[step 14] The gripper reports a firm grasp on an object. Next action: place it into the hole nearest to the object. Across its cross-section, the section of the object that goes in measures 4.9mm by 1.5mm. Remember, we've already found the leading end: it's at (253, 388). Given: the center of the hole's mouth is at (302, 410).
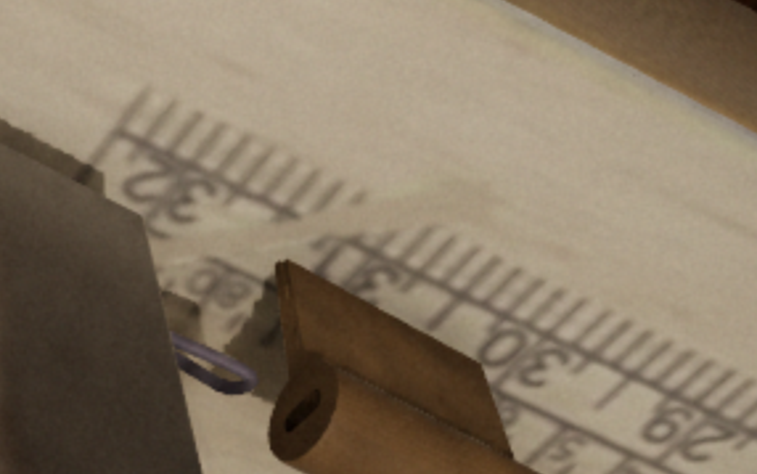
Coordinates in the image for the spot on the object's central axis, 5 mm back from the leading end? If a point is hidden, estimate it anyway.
(214, 368)
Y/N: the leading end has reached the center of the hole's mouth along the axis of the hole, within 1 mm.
No
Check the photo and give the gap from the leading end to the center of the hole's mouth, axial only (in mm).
5 mm
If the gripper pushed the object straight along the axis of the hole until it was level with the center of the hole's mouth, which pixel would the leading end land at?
(293, 409)
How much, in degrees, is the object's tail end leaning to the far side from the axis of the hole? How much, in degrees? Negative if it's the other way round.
1
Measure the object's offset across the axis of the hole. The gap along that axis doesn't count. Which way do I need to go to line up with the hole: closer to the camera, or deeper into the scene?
Closer to the camera.
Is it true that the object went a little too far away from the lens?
Yes
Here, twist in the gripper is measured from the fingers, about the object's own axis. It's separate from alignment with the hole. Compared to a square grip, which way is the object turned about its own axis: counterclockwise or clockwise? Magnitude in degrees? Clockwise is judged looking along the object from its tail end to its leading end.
Clockwise, 6°
